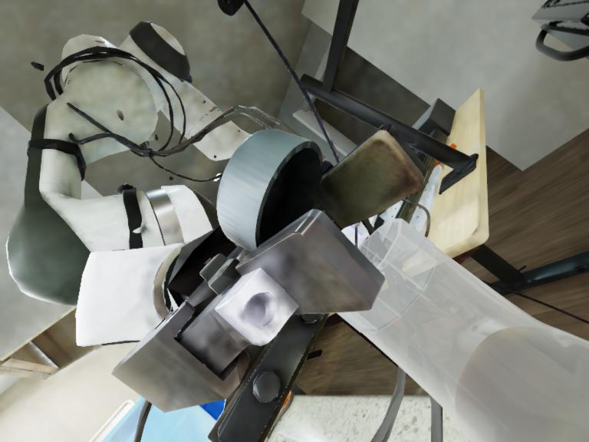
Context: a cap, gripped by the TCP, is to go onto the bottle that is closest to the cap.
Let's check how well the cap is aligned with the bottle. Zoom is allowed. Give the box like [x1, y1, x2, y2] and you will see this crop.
[200, 90, 460, 350]
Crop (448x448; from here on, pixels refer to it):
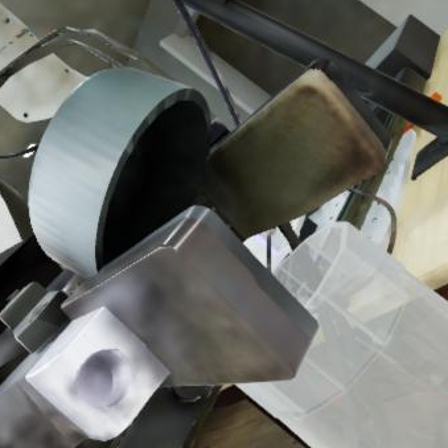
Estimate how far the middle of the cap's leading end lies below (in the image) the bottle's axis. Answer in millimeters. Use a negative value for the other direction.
-1
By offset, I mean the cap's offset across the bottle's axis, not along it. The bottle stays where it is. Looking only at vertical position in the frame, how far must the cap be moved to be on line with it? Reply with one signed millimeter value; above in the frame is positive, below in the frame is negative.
-1 mm
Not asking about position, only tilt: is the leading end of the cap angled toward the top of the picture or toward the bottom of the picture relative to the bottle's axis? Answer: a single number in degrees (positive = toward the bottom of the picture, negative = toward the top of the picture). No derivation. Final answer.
-14
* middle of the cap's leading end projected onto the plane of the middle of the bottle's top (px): (280, 291)
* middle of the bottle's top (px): (278, 294)
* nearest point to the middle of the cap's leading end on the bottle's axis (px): (160, 199)
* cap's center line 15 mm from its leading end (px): (100, 170)
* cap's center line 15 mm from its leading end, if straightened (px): (102, 149)
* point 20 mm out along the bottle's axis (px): (194, 227)
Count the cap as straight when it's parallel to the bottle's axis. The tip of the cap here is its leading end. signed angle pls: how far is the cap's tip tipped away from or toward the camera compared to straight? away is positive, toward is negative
-17°
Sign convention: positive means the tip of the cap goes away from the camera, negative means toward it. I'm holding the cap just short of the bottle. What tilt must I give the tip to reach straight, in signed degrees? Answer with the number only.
17
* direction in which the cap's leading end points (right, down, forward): [0.85, 0.39, -0.36]
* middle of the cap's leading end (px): (162, 197)
